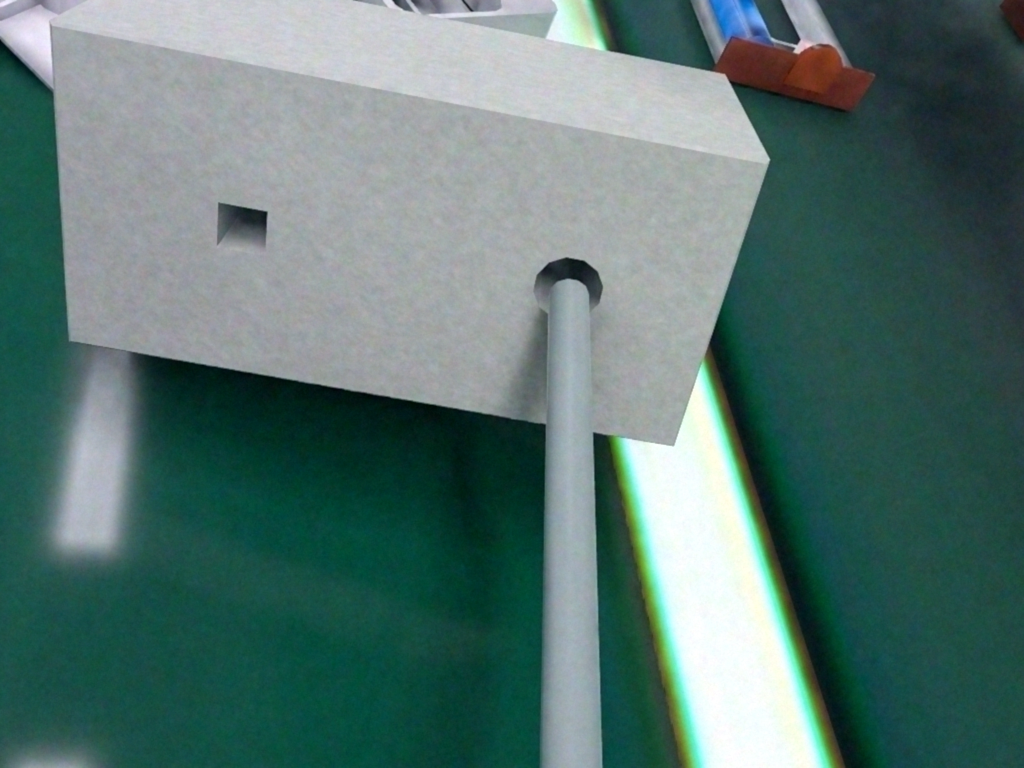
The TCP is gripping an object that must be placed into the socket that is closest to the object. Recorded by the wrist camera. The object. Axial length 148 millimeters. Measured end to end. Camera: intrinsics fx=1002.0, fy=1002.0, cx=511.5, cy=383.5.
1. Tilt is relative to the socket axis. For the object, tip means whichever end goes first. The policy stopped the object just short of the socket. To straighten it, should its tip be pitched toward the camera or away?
Its tip should be pitched away from the camera.
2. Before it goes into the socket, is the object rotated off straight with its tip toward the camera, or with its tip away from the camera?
It's rotated with its tip toward the camera.
